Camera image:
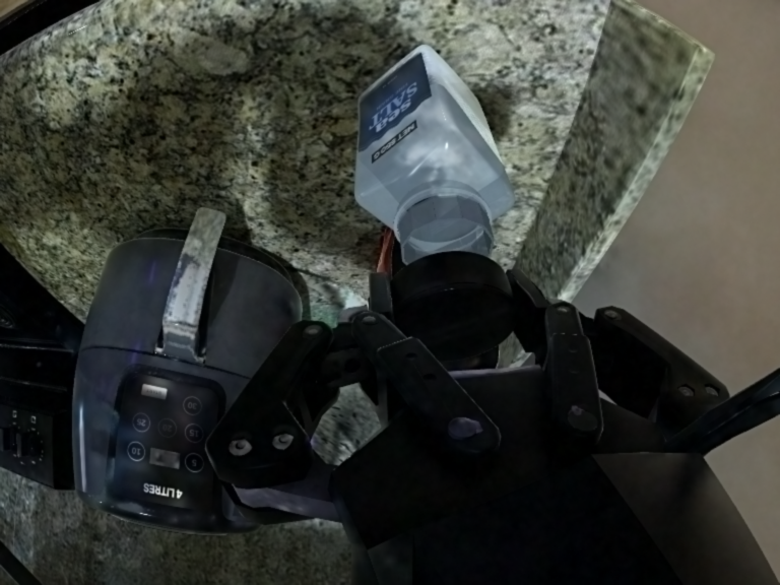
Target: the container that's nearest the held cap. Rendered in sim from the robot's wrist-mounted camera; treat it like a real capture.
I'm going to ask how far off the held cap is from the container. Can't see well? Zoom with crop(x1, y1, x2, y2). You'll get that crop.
crop(300, 120, 580, 400)
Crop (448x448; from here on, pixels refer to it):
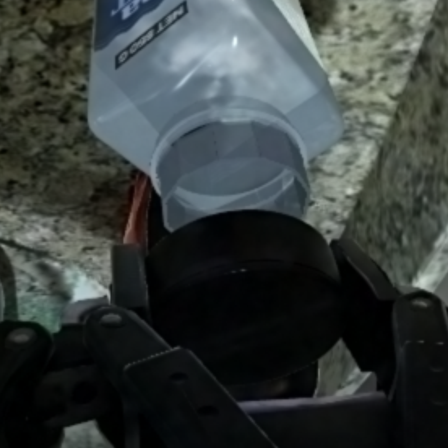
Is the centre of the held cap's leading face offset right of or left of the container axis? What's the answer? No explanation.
left
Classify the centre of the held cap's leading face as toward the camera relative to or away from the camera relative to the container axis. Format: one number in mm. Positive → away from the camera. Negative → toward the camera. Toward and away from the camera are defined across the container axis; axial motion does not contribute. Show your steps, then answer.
Leading end at (237, 279), container at (237, 209)
Gap along the axis ≈ 34.1 mm
Pushed straight on, it lands at (223, 185)
Its miss has a component of 25.4 px toward the camera
Scale that way ≈ 1.99 px/mm
Offset = 25.4 / 1.99 = 12.8 mm
=> -12.8
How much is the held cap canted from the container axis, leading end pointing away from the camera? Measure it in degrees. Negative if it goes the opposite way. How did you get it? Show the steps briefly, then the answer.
If it were straight, the held cap would be seen about 59° from end-on
It's seen about 53° from end-on
Its back end leans 59 - 53 = 6° toward the camera, so its leading end points away from the camera
=> 6
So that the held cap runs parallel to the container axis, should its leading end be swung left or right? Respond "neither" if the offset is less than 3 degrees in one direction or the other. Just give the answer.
neither
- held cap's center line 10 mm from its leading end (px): (242, 308)
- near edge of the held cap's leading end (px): (225, 210)
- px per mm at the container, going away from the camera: 1.9
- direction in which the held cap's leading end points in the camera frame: [-0.04, -0.78, 0.62]
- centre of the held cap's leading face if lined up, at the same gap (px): (251, 299)
